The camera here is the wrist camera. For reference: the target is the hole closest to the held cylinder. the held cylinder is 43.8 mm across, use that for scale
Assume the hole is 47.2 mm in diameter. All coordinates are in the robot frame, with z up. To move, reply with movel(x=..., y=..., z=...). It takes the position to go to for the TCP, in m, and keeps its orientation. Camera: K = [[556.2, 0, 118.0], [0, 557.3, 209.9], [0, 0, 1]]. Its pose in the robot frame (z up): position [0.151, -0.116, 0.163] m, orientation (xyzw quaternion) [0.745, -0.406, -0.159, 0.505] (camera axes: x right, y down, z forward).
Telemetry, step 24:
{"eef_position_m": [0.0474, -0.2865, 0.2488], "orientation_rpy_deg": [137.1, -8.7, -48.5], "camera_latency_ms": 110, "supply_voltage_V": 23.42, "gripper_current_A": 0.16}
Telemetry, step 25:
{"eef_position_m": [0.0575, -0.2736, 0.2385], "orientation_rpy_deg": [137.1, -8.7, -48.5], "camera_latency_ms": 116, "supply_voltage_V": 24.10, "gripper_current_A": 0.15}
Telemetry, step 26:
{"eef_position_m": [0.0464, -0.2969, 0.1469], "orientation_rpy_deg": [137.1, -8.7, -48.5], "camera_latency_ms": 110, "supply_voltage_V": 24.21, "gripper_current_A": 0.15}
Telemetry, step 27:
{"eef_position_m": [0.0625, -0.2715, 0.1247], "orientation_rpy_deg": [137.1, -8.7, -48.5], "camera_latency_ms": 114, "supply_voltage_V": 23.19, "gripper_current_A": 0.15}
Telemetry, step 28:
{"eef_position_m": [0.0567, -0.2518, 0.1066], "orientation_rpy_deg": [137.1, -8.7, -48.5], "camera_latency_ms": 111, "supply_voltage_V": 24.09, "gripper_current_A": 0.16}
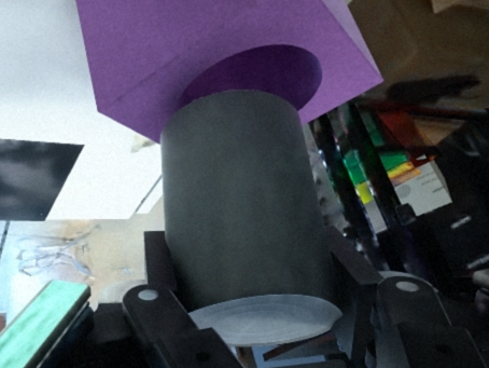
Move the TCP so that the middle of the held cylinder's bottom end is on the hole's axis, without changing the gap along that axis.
movel(x=0.0641, y=-0.2577, z=0.1066)
